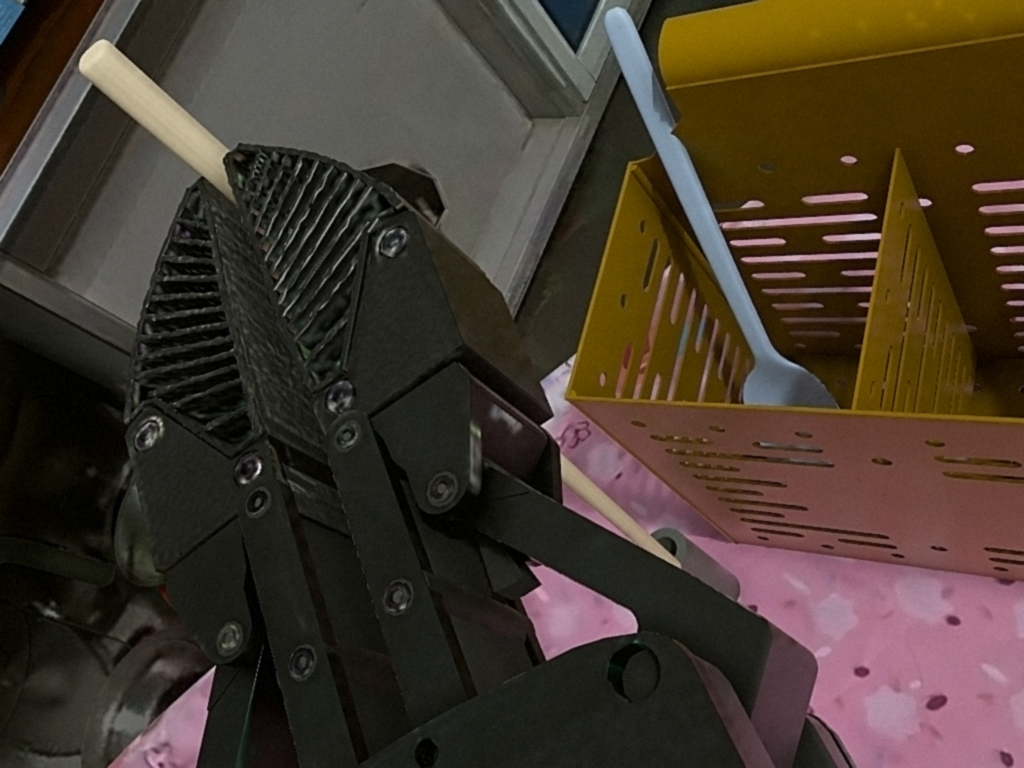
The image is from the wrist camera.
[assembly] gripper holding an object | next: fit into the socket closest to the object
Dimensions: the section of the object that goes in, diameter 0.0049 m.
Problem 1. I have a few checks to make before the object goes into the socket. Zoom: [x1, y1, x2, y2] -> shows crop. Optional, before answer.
[630, 530, 740, 640]
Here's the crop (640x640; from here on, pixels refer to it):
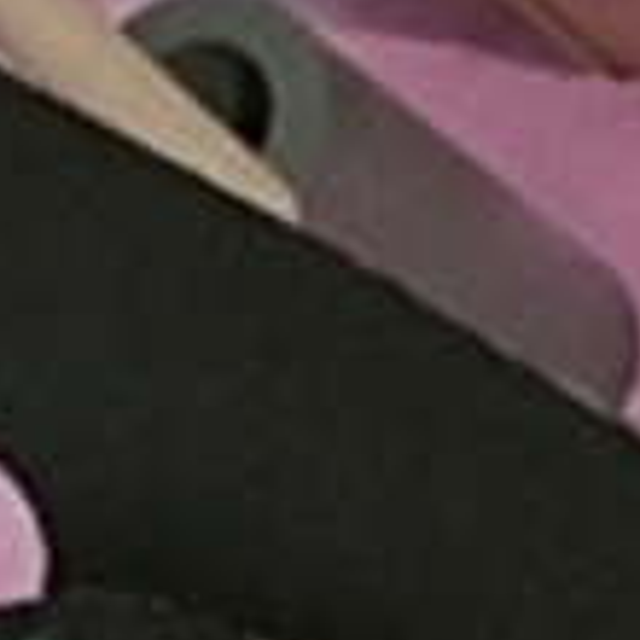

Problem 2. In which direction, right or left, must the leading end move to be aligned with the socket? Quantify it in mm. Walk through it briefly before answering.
Leading end at [268, 224], socket at [199, 115]
Gap along the axis ≈ 0.5 mm
Pushed straight in, it lands at [271, 227]
Its miss has a component of 63.6 px right
Scale that way ≈ 17.23 px/mm
Offset = 63.6 / 17.23 = 3.7 mm
=> Left, 3.7 mm

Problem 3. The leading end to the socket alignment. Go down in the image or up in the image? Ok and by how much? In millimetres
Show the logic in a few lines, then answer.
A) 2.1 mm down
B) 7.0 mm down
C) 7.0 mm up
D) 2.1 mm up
Leading end at [268, 224], socket at [199, 115]
Gap along the axis ≈ 0.5 mm
Pushed straight in, it lands at [271, 227]
Its miss has a component of 123.6 px down in the image
Scale that way ≈ 17.57 px/mm
Offset = 123.6 / 17.57 = 7.0 mm
=> C

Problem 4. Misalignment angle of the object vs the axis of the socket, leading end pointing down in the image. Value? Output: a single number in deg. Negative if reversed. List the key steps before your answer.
Leading end at [268, 224]
20 mm back along its center line: [101, 77]
If it were straight, that would be at [118, 118]
The difference has a component of 44.4 px up in the image
At about 18.44 px/mm, that's 44.4 / 18.44 = 2.4 mm
Its back end leans asin(2.4 / 20) = 7° that way, so its leading end points down in the image
=> +7

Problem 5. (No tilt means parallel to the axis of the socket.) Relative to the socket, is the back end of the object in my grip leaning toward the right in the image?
No
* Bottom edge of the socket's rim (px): [205, 191]
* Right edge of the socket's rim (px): [272, 101]
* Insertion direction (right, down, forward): [0.51, 0.41, 0.75]
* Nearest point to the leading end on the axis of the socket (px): [196, 112]
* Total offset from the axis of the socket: 7.9 mm
